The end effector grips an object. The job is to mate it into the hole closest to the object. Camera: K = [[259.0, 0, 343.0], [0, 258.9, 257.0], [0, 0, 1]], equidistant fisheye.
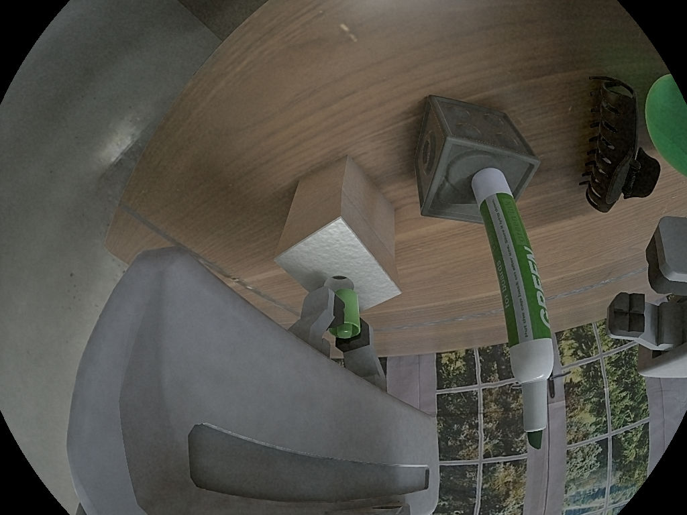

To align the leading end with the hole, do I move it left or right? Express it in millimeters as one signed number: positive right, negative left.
-3.7
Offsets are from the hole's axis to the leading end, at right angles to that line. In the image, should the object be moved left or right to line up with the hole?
Left
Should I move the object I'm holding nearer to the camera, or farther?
I should move it nearer.
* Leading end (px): [344, 296]
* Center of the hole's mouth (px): [338, 286]
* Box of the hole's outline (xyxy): [323, 275, 354, 297]
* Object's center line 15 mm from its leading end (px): [344, 316]
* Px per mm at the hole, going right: 1.7
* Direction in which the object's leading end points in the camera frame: [0.01, -0.67, 0.74]
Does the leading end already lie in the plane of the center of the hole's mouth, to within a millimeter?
No
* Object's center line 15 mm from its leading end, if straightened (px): [344, 315]
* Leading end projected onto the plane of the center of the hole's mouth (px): [344, 292]
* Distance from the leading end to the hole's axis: 5.8 mm
